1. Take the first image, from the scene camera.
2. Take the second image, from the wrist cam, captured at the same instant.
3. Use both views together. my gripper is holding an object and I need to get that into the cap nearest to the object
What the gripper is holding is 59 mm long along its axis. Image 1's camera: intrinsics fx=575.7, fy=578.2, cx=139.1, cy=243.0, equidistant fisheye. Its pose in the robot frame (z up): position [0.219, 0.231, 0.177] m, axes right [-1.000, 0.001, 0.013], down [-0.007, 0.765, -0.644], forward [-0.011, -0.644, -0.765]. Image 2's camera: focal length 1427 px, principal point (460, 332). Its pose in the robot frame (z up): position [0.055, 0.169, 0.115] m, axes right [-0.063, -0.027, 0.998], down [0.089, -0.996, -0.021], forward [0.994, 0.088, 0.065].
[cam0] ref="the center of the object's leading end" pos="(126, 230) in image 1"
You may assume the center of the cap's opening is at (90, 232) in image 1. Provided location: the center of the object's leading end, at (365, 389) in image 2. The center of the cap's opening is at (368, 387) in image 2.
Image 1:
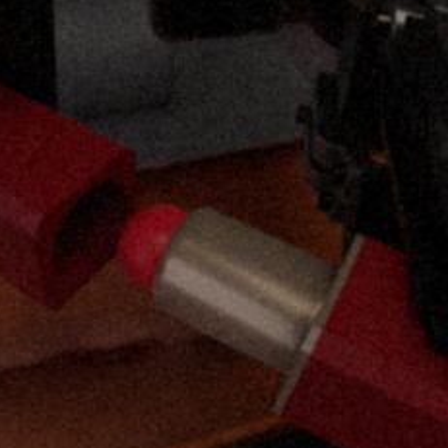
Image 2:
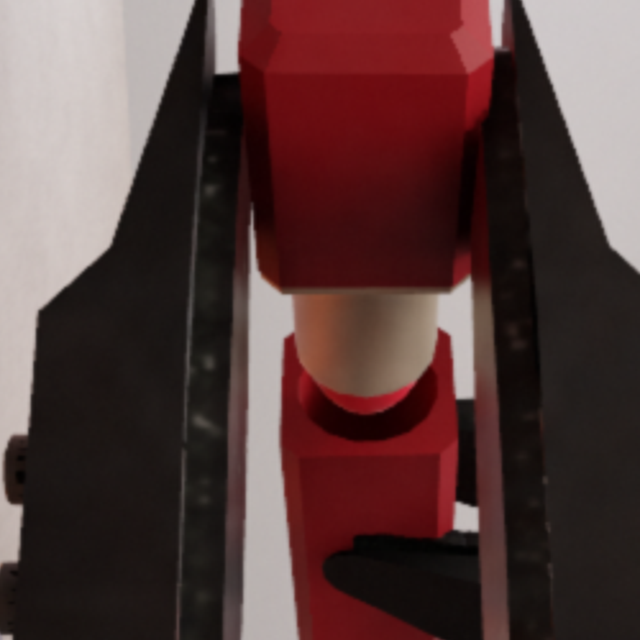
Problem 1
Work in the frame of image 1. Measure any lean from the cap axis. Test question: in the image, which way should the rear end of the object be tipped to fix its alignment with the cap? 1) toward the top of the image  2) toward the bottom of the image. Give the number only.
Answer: 2
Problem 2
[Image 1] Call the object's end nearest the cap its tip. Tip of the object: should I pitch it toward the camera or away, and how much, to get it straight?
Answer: Away, 2.0°
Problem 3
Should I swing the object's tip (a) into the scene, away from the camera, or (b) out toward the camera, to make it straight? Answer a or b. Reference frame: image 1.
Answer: a
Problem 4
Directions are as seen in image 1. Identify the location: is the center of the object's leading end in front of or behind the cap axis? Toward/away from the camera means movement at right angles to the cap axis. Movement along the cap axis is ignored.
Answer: behind
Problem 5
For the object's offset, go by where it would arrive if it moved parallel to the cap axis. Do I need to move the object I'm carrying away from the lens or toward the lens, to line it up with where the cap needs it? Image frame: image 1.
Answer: I need to move it toward the lens.
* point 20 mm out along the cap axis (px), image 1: (207, 304)
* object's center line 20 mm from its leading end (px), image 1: (252, 292)
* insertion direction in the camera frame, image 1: [-0.79, -0.48, 0.39]
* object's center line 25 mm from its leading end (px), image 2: (365, 246)
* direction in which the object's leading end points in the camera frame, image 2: [-0.05, 0.62, 0.79]
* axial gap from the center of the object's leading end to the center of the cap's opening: 4 mm
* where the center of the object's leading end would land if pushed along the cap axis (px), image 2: (366, 410)
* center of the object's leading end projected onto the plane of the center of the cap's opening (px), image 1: (107, 218)
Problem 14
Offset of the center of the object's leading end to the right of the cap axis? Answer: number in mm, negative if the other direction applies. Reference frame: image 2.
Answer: 0
